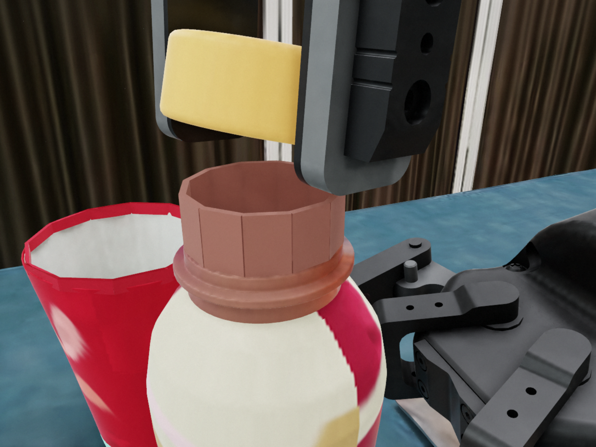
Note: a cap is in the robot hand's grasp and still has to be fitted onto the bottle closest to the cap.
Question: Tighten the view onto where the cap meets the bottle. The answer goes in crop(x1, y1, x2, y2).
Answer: crop(110, 0, 400, 290)
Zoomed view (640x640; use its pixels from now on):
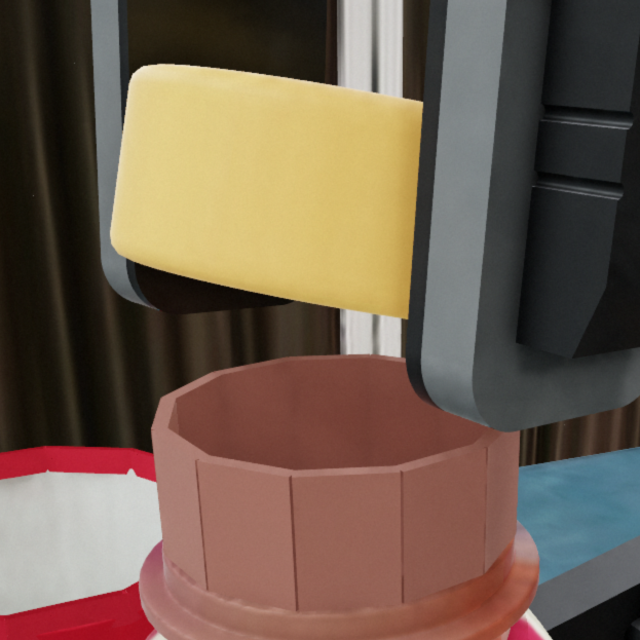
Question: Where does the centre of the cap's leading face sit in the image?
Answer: x=328, y=298
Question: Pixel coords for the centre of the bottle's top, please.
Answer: x=338, y=403
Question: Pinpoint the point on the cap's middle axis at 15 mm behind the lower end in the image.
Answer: x=357, y=121
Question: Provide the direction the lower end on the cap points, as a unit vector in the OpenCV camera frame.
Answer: [-0.18, 0.95, 0.24]
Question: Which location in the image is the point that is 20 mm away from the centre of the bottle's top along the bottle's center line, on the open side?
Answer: x=333, y=177
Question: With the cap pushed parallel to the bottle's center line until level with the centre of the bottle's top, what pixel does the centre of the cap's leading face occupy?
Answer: x=331, y=403
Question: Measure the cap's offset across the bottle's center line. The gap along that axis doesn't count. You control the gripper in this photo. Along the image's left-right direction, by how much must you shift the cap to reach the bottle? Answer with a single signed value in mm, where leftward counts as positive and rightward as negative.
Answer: -0.6 mm
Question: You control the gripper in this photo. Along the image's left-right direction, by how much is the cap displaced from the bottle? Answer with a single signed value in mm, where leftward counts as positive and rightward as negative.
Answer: +0.6 mm
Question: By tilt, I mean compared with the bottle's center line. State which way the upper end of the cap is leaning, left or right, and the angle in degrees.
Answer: Right, 10.6 degrees
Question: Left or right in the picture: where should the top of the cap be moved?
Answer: Left
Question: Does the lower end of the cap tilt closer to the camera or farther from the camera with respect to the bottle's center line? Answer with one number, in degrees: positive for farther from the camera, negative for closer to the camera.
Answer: -9.3
